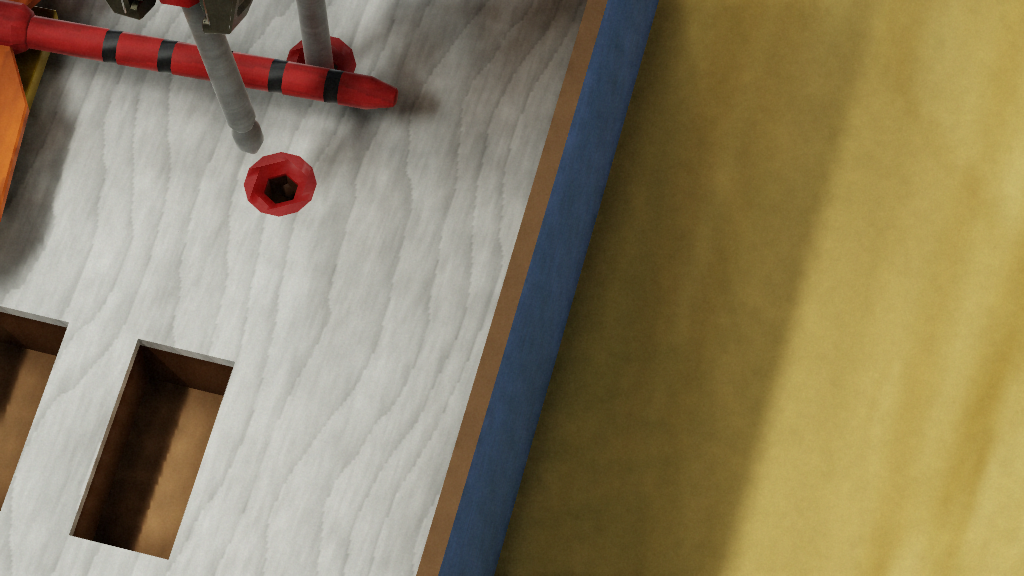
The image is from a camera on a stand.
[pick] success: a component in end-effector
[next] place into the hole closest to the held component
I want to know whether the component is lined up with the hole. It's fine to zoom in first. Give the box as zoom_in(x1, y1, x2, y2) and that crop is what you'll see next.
zoom_in(130, 20, 400, 290)
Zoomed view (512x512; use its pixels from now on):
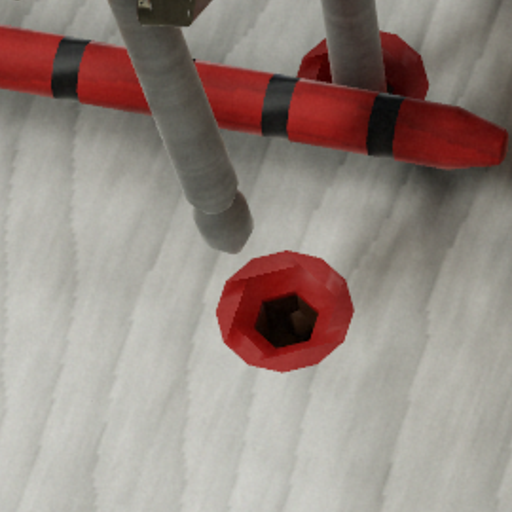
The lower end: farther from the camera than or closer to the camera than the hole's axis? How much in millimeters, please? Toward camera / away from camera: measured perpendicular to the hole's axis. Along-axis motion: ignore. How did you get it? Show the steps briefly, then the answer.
Lower end at (234, 246), hole at (284, 311)
Gap along the axis ≈ 11.9 mm
Pushed straight in, it lands at (248, 323)
Its miss has a component of 5.9 px closer to the camera
Scale that way ≈ 11.83 px/mm
Offset = 5.9 / 11.83 = 0.5 mm
Answer: closer, 0.5 mm
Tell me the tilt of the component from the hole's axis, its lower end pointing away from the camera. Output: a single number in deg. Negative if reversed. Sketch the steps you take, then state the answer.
Lower end at (234, 246)
20 mm back along its center line: (174, 91)
If it were straight, that would be at (208, 107)
The difference has a component of 22.8 px farther from the camera
At about 12.4 px/mm, that's 22.8 / 12.4 = 1.8 mm
Its tail end leans asin(1.8 / 20) = 5° that way, so its lower end points closer to the camera
Answer: -5
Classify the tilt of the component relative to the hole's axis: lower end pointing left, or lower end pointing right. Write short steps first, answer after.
Lower end at (234, 246)
20 mm back along its center line: (174, 91)
If it were straight, that would be at (208, 107)
The difference has a component of 30.8 px left
At about 14.43 px/mm, that's 30.8 / 14.43 = 2.1 mm
Its tail end leans asin(2.1 / 20) = 6° that way, so its lower end points right
Answer: right
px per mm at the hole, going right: 13.5
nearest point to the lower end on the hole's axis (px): (271, 233)
